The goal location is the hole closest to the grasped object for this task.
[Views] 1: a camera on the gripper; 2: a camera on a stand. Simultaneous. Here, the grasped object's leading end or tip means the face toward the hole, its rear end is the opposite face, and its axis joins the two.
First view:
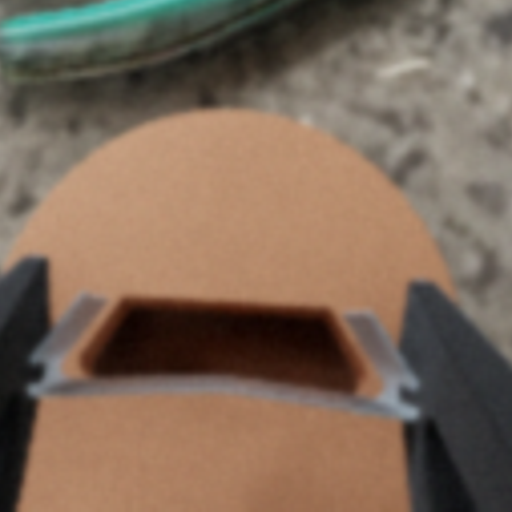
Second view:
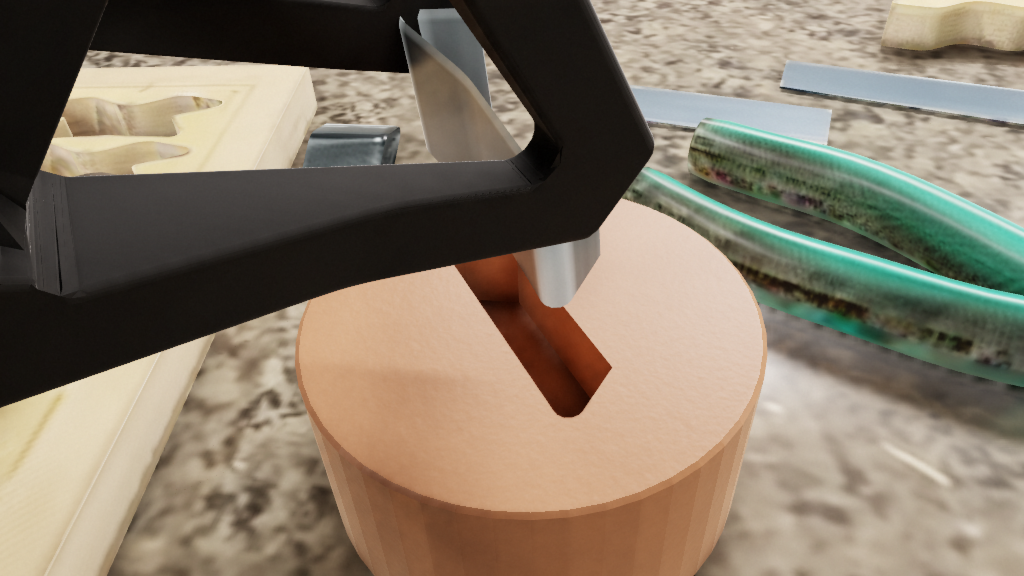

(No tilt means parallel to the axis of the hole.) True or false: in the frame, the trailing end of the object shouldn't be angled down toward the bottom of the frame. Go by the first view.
True
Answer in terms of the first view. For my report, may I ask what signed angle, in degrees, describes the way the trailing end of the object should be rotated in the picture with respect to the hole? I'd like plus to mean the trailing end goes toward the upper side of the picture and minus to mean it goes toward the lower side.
+5.5°
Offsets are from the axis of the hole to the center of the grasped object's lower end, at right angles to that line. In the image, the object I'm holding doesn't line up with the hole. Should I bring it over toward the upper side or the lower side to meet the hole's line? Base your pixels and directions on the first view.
upper
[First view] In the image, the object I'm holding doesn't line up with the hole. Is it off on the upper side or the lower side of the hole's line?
lower
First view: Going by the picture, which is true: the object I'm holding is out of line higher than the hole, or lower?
lower
